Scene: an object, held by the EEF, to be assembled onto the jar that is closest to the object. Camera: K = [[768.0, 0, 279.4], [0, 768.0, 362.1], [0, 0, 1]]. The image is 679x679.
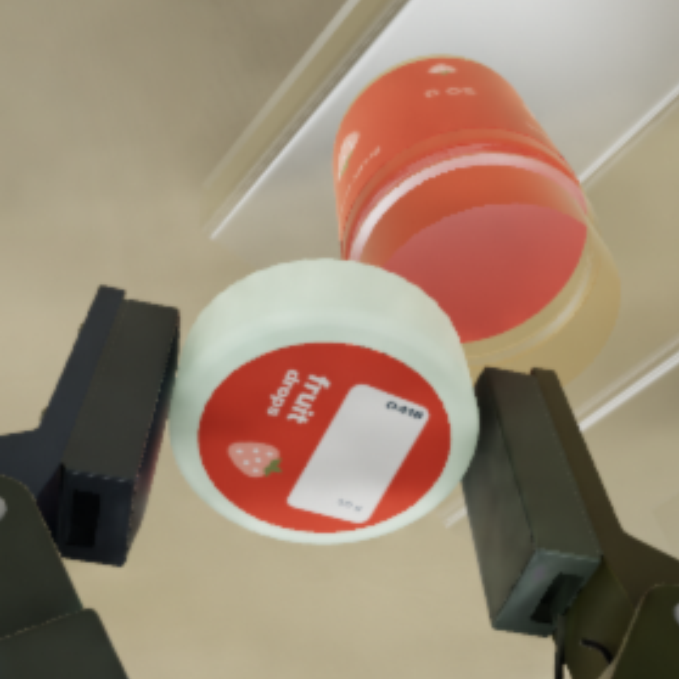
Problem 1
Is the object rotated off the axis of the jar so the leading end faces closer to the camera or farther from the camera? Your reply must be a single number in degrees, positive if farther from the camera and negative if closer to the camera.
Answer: +1

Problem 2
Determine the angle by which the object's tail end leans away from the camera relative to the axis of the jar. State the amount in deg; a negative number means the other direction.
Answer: -1

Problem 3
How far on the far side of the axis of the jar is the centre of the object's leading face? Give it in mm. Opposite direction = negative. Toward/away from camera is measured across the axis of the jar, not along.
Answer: +5.5
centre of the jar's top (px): x=489, y=320
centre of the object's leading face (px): x=321, y=383
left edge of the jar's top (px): x=363, y=343
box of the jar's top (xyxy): [362, 202, 623, 415]
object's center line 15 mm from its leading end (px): x=322, y=434
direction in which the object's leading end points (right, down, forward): [0.03, -0.58, 0.81]
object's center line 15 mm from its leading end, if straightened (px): x=322, y=435
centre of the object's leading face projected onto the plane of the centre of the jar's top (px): x=320, y=374
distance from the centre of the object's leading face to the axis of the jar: 33.8 mm
